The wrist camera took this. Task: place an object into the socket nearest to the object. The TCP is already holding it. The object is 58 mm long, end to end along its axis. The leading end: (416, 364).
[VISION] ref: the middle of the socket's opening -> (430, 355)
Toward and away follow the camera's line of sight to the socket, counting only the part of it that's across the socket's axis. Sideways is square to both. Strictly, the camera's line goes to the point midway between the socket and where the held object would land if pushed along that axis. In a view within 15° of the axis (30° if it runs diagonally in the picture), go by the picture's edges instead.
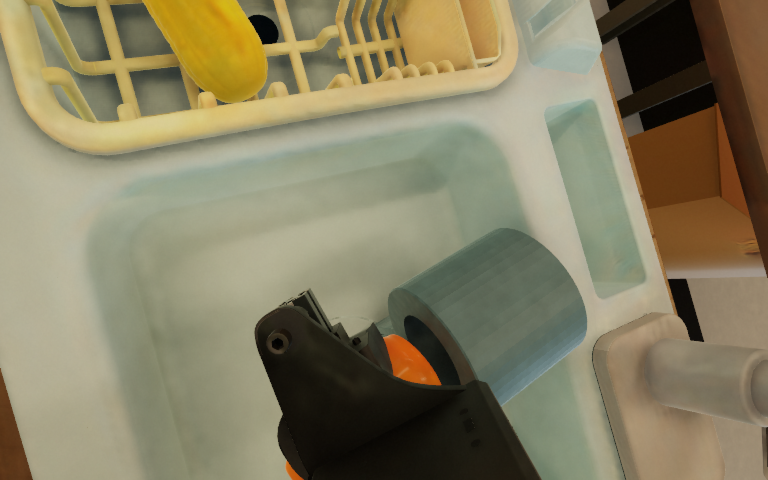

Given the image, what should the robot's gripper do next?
Swing the object's rear end 7 degrees up in the image and 2 degrees farther from the camera, pivoting on its leading end. Shift the object 1.9 mm closer to the camera. Then push it straight in.
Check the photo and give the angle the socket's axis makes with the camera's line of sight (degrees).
71 degrees
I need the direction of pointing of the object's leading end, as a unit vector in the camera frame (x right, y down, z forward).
[0.74, -0.52, 0.42]
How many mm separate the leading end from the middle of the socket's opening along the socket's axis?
6.0 mm
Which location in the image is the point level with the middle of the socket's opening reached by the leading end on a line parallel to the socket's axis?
(429, 356)
